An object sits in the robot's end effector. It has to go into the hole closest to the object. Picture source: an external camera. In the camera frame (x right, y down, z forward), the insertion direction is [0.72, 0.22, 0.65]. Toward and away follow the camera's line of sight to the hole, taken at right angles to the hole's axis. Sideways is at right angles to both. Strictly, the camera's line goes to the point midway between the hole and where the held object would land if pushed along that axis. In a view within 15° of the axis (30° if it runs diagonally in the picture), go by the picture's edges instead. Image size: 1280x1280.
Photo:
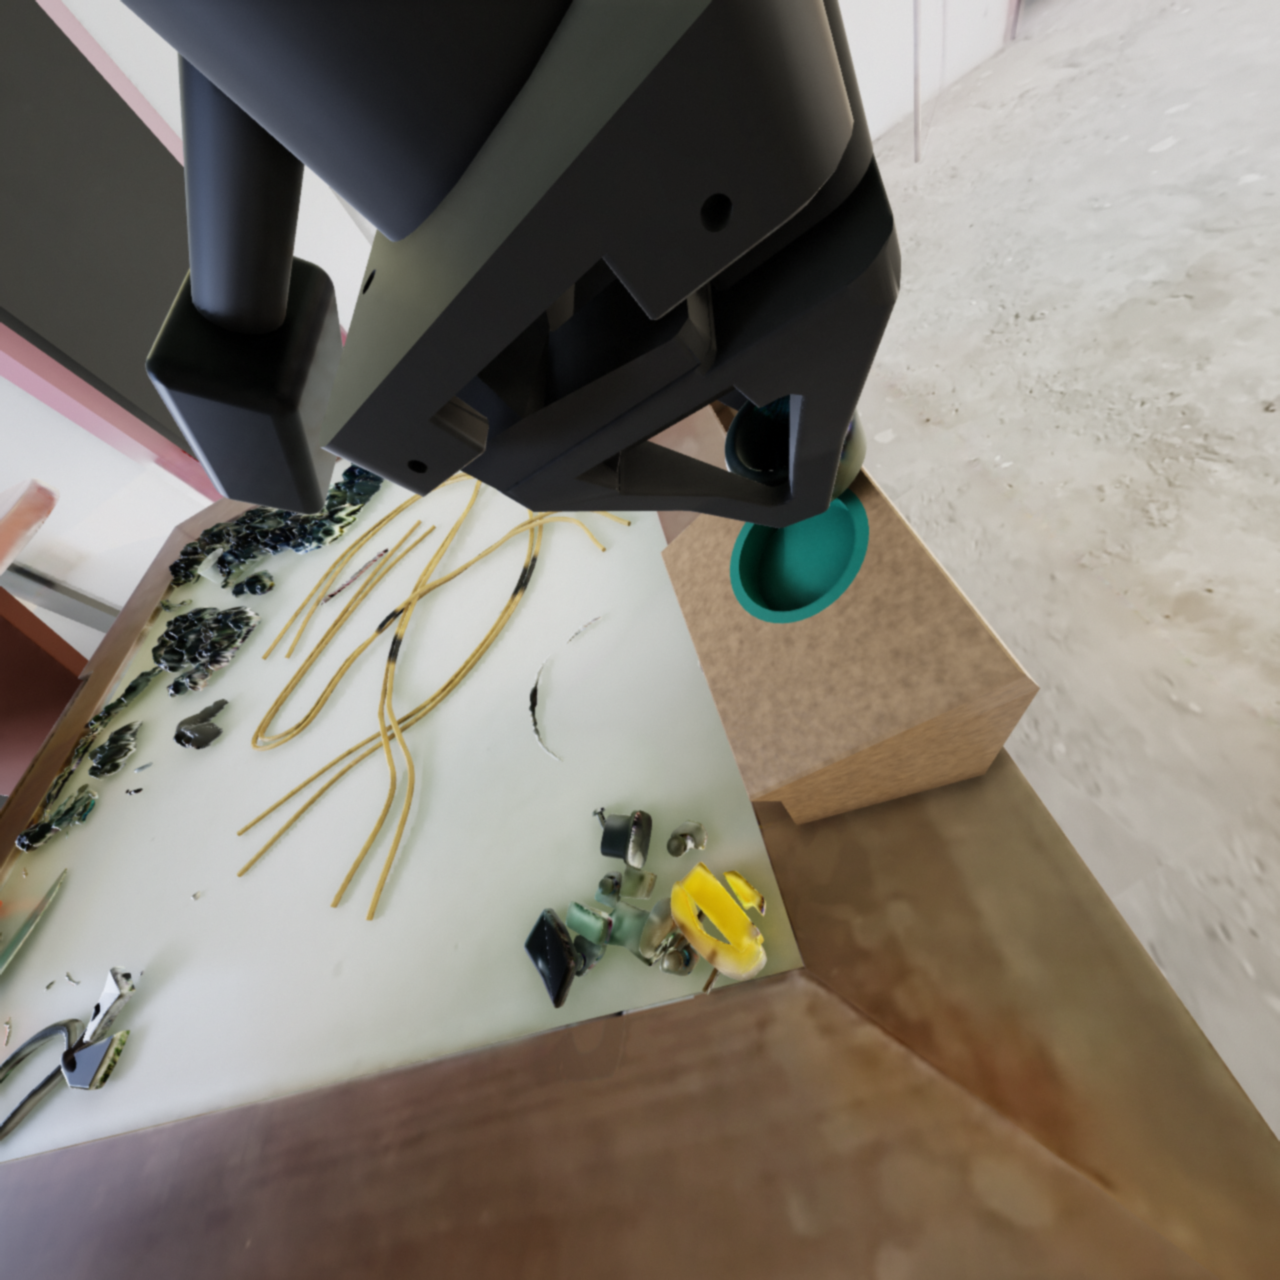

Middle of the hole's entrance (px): [791, 550]
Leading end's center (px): [801, 463]
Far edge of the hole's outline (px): [757, 519]
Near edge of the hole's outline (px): [831, 587]
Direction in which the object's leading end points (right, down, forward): [0.59, 0.26, 0.77]
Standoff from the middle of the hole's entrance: 5.2 mm
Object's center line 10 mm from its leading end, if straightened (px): [783, 446]
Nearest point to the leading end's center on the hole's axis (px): [782, 544]
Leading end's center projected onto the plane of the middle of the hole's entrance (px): [810, 471]

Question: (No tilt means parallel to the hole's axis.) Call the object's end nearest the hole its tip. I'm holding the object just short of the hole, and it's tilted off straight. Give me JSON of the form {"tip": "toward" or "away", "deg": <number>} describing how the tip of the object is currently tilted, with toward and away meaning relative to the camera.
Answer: {"tip": "away", "deg": 5.6}

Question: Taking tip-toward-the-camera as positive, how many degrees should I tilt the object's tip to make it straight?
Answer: 5.6 degrees

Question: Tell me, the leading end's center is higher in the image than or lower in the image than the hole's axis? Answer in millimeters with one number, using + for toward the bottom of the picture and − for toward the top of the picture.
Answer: -20.0

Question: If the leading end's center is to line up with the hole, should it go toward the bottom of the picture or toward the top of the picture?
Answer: Down

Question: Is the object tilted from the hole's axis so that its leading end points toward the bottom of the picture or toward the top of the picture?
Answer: Down

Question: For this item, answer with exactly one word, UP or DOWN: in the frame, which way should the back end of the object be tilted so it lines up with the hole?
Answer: DOWN
